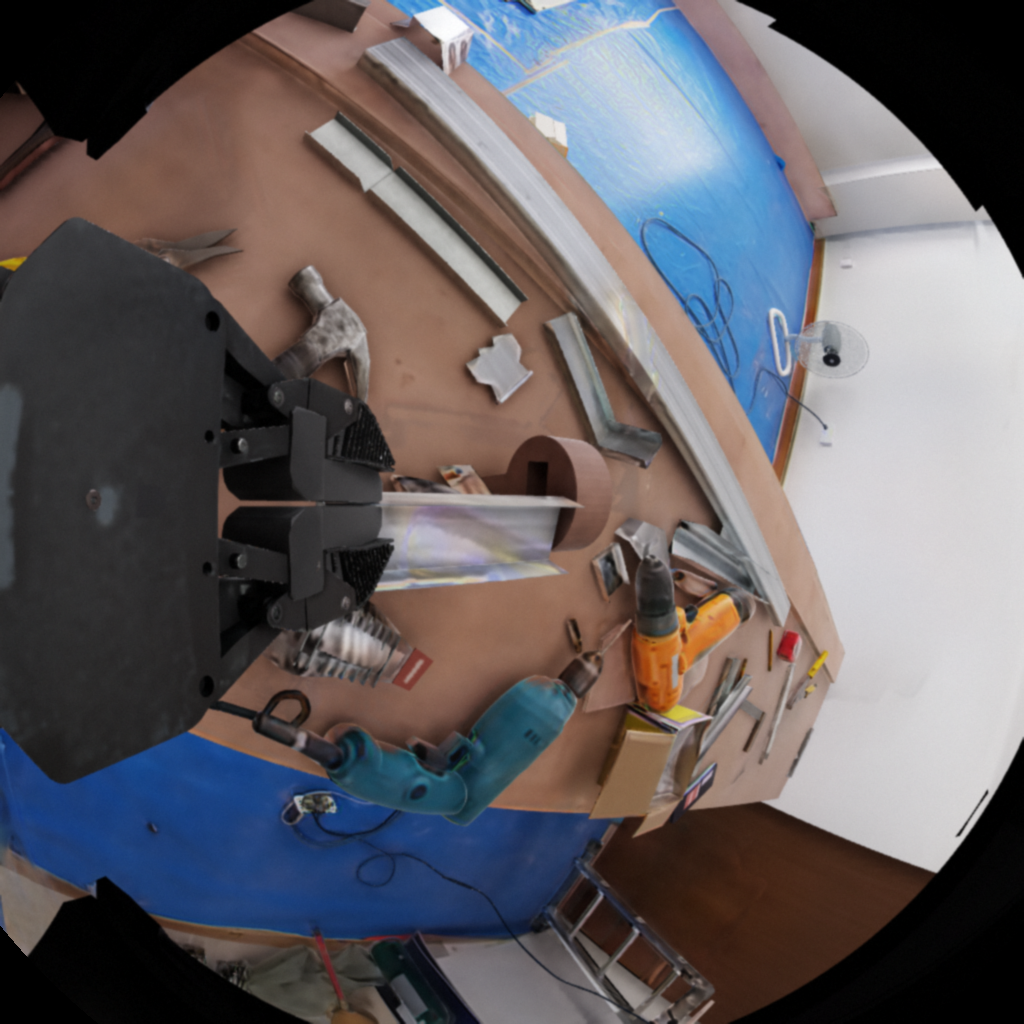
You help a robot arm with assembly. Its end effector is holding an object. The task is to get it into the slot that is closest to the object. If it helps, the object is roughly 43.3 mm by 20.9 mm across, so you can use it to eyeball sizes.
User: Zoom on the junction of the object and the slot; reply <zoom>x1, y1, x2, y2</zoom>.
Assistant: <zoom>280, 400, 630, 750</zoom>
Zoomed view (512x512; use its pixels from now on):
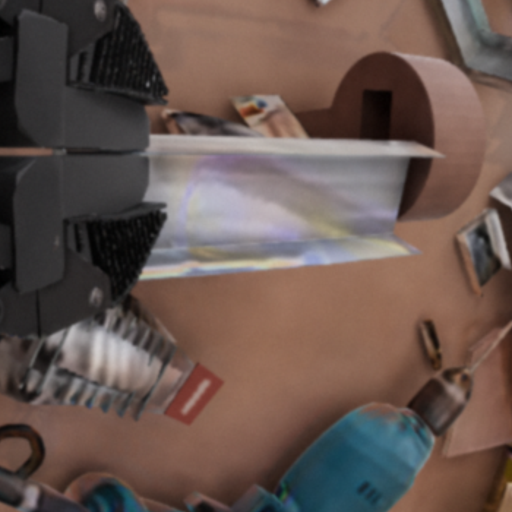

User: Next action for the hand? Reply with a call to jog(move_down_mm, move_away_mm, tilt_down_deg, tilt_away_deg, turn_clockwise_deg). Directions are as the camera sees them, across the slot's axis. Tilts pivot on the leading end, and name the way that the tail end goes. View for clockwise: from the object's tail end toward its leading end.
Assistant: jog(-26.3, 31.5, 0, 0, -12)

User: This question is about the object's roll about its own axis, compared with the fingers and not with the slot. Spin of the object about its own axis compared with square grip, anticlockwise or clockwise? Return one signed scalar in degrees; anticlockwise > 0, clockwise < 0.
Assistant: -18

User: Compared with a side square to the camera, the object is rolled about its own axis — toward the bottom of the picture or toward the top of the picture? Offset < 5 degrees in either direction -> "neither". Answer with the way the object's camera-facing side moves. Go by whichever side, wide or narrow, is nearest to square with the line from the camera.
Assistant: down

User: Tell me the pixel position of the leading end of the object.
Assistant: (417, 197)

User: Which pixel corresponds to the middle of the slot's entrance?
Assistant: (374, 137)

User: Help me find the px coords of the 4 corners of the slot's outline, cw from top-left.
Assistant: (363, 89), (392, 90), (385, 188), (357, 181)

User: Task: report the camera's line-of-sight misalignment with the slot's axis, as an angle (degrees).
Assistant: 52 degrees

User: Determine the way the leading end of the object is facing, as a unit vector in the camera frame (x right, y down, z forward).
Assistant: [0.81, 0.00, 0.58]

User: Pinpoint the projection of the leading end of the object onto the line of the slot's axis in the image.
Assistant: (371, 137)

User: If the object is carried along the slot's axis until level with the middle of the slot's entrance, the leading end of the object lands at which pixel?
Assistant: (420, 196)
